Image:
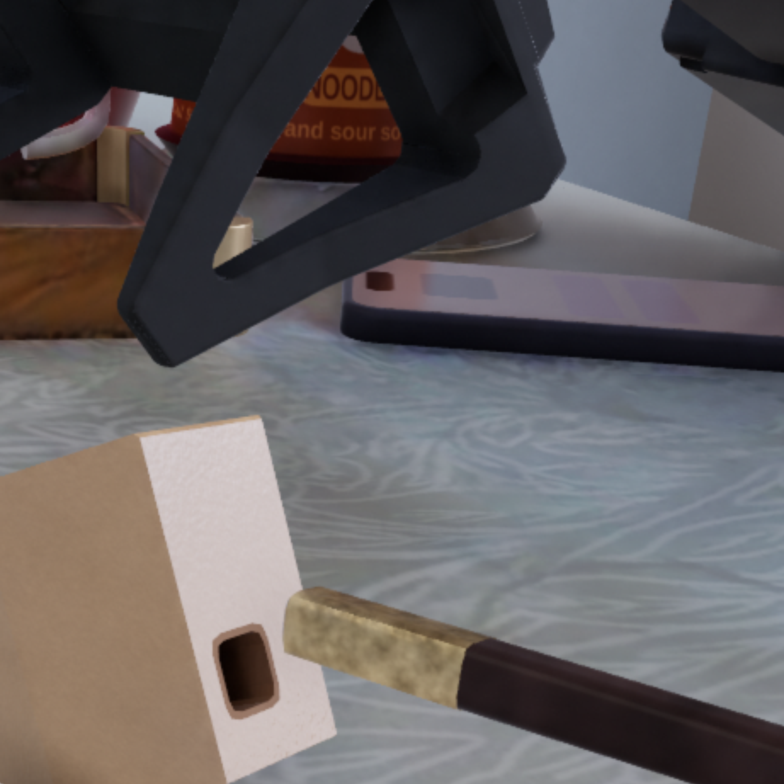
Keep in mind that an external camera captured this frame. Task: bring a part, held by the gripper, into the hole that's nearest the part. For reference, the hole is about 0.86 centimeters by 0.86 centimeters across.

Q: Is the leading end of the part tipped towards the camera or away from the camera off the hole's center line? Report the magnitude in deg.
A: 3° towards
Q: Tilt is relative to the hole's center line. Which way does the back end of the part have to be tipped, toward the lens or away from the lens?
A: Toward the lens
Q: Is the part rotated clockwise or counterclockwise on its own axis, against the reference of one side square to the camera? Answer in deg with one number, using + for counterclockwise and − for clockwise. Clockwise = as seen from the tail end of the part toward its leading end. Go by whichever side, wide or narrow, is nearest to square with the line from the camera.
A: 18
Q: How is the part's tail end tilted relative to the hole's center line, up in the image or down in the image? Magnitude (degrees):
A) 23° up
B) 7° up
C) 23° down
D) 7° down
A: C
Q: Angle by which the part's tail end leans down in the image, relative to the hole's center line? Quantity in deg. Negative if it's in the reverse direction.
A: 23
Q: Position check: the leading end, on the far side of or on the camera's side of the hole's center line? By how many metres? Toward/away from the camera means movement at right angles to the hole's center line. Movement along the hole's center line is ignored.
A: 0.0071 m to the camera's side
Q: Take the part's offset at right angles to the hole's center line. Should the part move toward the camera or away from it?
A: away
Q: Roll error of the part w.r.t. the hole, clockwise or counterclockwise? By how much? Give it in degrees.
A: 3° clockwise
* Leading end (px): [297, 617]
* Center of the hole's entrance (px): [246, 671]
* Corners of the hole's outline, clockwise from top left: [214, 643], [260, 628], [277, 697], [232, 715]
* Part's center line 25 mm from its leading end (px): [502, 681]
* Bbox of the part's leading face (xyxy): [274, 581, 320, 654]
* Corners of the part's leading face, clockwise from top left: [282, 590], [320, 581], [311, 643], [274, 654]
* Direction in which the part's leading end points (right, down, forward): [-0.80, -0.30, 0.51]
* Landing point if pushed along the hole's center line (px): [199, 636]
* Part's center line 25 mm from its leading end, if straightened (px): [498, 580]
